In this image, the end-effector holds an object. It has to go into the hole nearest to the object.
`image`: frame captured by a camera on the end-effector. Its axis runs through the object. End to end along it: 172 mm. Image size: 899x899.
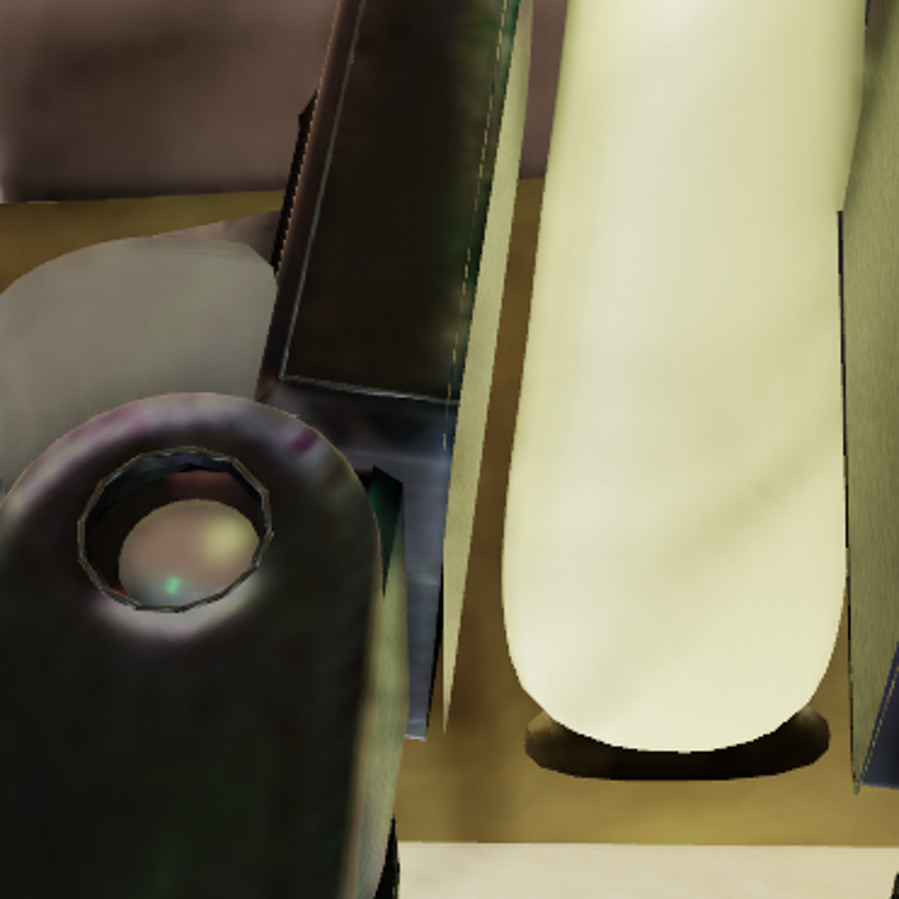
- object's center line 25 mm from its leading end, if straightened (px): (617, 579)
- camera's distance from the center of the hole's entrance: 15.4 cm

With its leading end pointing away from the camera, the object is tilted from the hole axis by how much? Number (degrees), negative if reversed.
-3

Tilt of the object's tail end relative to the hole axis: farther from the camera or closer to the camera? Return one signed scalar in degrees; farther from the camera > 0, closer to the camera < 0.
3
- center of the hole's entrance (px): (675, 736)
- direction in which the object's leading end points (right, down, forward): [0.00, 0.72, 0.70]

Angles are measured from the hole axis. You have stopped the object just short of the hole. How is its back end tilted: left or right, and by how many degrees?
Right, 10°

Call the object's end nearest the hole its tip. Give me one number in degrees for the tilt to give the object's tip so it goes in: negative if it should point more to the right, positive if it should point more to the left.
-10°
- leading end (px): (659, 736)
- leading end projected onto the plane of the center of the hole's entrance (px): (666, 759)

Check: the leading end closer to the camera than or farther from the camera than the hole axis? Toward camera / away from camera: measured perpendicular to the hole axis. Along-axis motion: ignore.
closer
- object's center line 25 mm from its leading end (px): (677, 545)
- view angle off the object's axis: 29°
